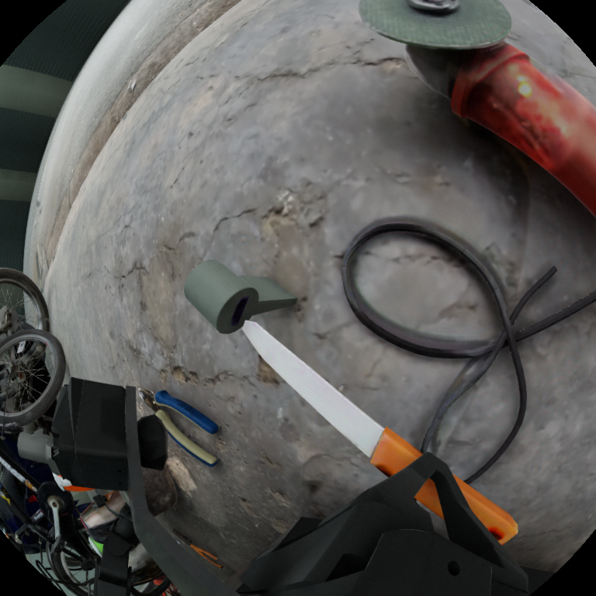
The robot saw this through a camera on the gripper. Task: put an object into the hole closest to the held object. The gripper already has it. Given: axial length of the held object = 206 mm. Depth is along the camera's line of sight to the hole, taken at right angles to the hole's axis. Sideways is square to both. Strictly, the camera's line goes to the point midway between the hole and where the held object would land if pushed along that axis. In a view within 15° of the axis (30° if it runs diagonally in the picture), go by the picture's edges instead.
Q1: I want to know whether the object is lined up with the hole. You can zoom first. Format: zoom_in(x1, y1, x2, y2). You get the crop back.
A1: zoom_in(210, 230, 330, 350)
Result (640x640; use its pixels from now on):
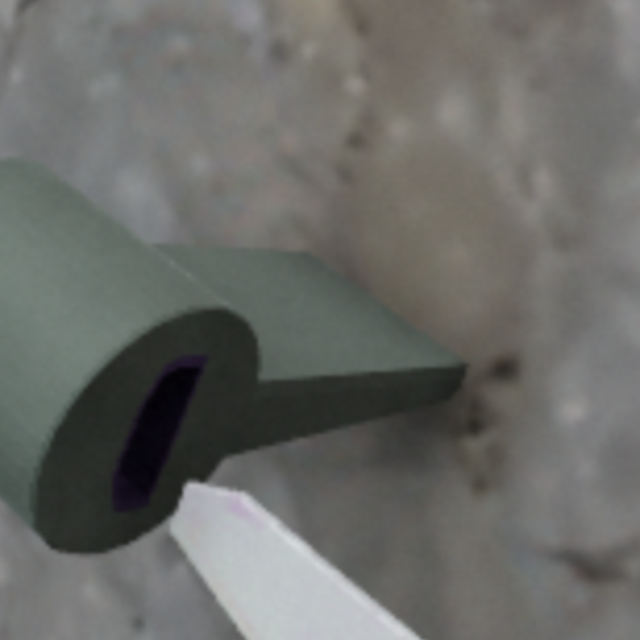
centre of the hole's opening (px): (153, 436)
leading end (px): (180, 504)
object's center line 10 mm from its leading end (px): (233, 556)
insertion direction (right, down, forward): [-0.75, -0.53, 0.38]
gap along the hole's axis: 8.7 mm
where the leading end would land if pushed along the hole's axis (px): (132, 461)

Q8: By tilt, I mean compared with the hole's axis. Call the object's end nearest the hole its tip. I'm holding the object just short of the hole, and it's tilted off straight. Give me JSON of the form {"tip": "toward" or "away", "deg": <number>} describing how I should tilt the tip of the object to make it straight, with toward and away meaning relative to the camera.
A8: {"tip": "toward", "deg": 6}

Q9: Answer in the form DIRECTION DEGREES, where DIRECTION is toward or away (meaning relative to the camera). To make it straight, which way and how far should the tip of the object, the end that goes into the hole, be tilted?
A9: toward 6

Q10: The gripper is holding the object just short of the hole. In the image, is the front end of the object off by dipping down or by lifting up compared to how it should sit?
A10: up

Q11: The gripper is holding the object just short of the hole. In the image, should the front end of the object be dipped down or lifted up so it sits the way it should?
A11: down
